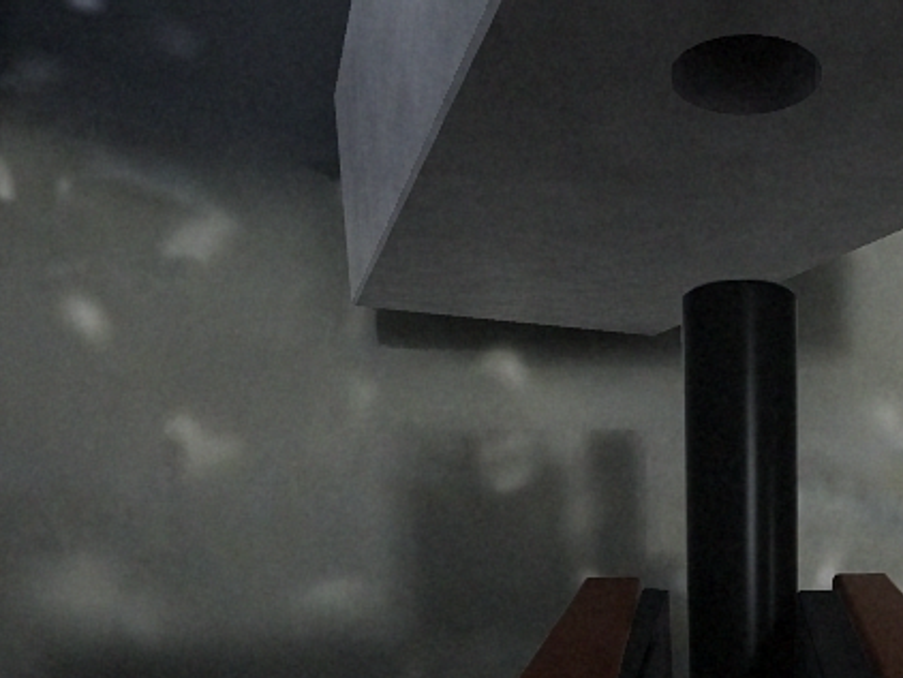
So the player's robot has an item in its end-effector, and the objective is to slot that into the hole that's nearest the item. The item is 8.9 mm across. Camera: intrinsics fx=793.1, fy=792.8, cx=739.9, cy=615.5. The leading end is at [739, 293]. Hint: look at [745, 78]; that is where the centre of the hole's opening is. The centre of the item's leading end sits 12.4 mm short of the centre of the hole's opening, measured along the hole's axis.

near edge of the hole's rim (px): [745, 34]
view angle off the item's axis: 75 degrees
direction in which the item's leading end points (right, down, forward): [-0.01, -0.99, -0.12]
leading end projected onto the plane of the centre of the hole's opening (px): [736, 119]
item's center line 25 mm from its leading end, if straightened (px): [743, 613]
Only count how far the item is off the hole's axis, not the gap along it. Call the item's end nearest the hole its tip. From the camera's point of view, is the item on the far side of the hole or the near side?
The far side
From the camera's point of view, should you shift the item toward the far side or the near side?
The near side
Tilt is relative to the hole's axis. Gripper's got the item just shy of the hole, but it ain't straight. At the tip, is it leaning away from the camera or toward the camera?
Away
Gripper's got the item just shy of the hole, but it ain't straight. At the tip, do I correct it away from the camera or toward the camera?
Toward
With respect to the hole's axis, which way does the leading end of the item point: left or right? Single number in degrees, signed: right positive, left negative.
0
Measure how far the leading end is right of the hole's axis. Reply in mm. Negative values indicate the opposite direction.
-0.7
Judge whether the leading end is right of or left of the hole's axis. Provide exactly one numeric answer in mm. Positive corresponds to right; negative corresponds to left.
-0.7
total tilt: 2 degrees
